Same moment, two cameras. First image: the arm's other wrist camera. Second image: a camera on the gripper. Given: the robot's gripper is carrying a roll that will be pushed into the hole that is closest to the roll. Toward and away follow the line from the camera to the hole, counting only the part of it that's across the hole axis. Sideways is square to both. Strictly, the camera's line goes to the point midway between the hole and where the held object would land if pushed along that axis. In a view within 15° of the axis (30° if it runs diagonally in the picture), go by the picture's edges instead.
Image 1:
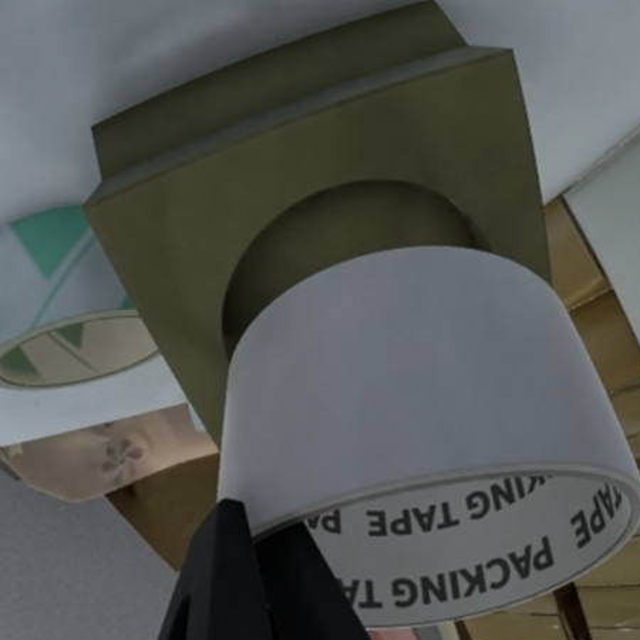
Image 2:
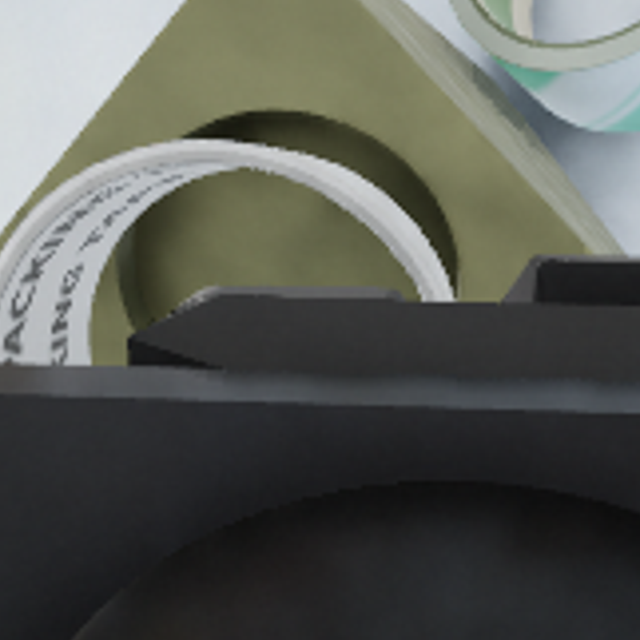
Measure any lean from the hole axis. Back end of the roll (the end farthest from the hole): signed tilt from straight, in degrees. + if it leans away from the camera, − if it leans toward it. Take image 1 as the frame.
10°
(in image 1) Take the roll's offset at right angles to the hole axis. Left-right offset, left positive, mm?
-0.7 mm
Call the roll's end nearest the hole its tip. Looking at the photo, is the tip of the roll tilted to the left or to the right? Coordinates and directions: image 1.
To the right.
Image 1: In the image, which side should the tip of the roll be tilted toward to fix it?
Left
